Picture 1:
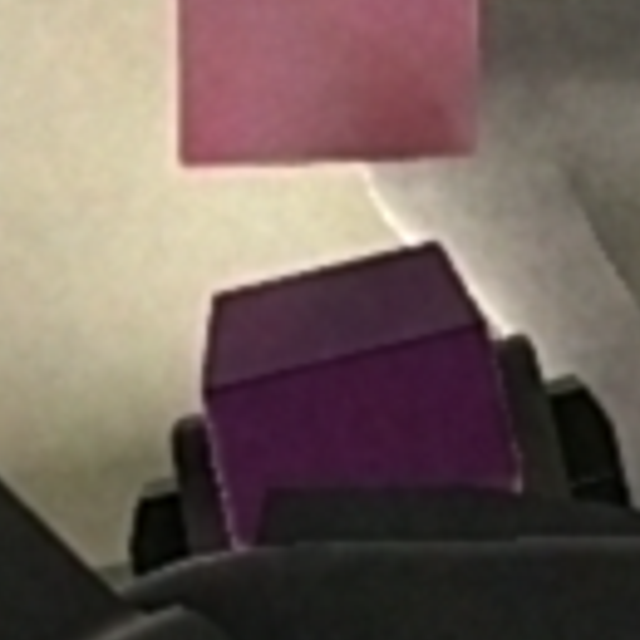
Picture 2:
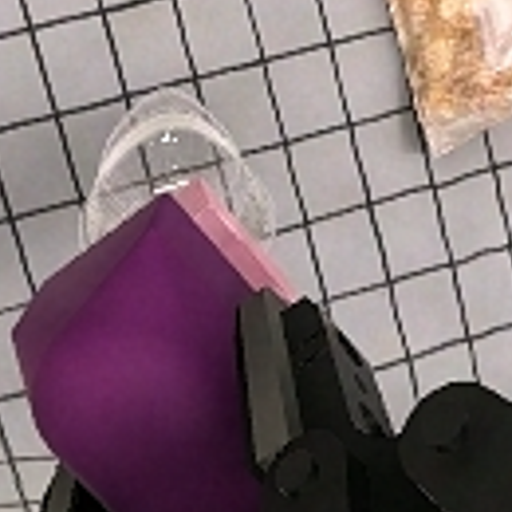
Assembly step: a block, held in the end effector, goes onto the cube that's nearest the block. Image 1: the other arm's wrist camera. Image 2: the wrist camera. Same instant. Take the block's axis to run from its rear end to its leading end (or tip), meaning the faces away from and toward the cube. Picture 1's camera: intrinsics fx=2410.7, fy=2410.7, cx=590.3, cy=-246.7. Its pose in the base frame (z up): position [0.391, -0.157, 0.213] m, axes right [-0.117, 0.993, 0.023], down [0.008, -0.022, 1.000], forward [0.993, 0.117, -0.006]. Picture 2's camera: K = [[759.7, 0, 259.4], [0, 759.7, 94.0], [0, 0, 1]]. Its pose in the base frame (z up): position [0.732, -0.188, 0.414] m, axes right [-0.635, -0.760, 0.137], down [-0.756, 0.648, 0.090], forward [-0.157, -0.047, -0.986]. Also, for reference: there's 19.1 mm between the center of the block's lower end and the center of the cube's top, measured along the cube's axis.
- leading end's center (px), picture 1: (333, 305)
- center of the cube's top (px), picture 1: (327, 142)
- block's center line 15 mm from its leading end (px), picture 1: (360, 430)
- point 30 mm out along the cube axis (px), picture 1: (333, 396)
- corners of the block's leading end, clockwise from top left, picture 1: (207, 293), (440, 236), (488, 319), (198, 392)
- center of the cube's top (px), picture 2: (203, 316)
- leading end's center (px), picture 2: (209, 356)
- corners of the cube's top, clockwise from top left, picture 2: (85, 309), (209, 203), (315, 323), (196, 427)
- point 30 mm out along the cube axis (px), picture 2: (214, 381)
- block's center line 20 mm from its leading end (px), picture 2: (203, 427)
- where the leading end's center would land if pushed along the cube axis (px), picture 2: (202, 318)
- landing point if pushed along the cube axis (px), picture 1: (329, 142)
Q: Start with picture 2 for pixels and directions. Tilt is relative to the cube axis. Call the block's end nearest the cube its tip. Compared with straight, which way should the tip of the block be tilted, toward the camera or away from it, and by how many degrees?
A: Away from the camera, 8°
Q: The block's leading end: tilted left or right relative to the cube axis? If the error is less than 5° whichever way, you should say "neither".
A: right
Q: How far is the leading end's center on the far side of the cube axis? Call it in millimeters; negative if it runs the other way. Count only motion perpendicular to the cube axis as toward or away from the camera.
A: +0.3
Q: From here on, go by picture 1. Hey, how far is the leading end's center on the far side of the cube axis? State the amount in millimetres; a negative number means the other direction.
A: -0.2
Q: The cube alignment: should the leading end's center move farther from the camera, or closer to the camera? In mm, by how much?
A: 0.2 mm farther
